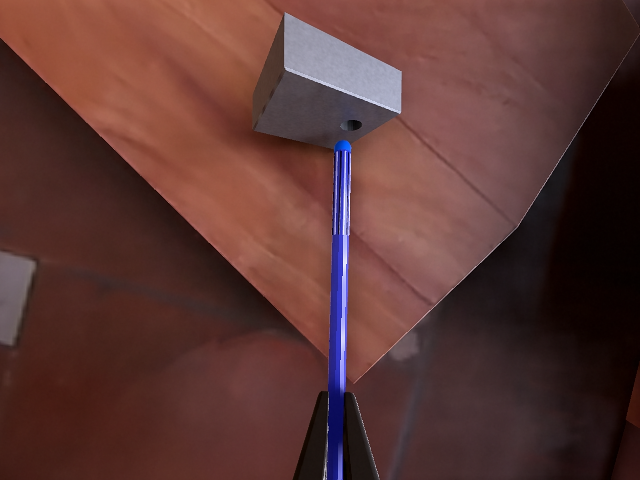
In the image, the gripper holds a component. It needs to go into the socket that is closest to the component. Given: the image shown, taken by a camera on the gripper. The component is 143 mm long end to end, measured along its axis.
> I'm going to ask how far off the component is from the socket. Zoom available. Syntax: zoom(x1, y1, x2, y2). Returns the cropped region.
zoom(280, 100, 410, 230)
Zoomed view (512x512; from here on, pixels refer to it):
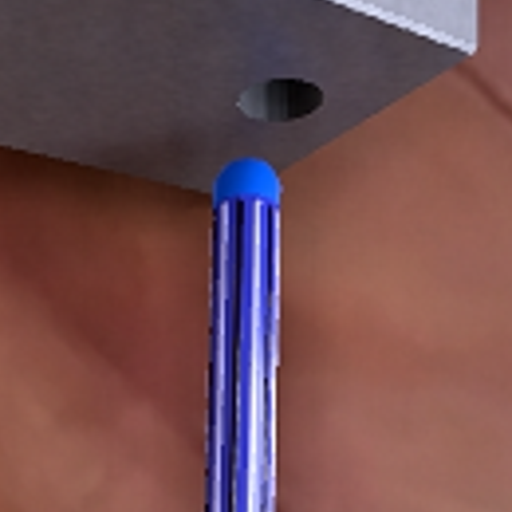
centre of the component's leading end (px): (246, 171)
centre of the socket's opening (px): (280, 100)
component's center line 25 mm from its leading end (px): (240, 413)
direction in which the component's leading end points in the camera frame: [0.03, -1.00, 0.07]
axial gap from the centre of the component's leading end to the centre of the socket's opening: 4.6 mm
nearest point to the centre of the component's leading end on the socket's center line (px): (280, 148)

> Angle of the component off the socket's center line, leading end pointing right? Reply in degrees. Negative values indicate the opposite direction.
1

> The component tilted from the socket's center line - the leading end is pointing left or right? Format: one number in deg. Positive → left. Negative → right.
-1

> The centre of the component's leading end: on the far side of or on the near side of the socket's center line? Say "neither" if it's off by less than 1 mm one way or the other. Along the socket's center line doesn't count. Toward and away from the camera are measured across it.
far side

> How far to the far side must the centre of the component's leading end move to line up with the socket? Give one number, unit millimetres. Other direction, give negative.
-4.8

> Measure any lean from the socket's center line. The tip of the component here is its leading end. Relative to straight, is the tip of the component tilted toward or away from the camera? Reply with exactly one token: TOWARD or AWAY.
AWAY

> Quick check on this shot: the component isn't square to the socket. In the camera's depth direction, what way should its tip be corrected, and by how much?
Toward the camera, 4°
